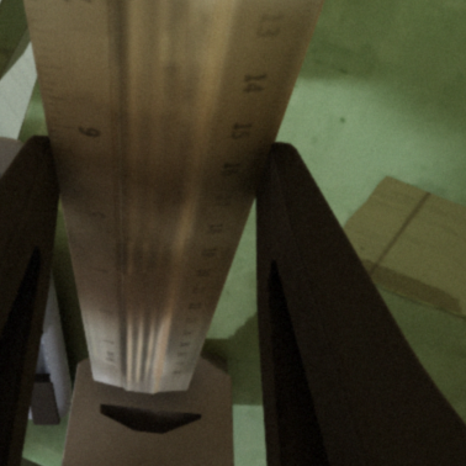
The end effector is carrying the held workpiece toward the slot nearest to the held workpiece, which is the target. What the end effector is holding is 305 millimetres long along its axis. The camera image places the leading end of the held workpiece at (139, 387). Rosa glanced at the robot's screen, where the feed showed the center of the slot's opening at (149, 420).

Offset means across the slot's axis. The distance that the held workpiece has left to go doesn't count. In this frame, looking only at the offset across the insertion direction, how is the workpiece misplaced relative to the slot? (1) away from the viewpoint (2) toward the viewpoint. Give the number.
1
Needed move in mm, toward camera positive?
5.5 mm
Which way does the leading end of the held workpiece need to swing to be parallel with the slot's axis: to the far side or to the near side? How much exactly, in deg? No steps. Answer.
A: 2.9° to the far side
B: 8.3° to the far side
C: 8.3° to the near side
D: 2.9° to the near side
C
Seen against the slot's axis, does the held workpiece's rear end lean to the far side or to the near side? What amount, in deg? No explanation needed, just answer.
Near side, 8.3°
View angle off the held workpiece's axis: 11.3°
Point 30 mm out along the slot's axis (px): (141, 389)
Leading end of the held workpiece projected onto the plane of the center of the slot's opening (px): (144, 403)
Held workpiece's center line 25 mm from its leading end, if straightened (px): (132, 357)
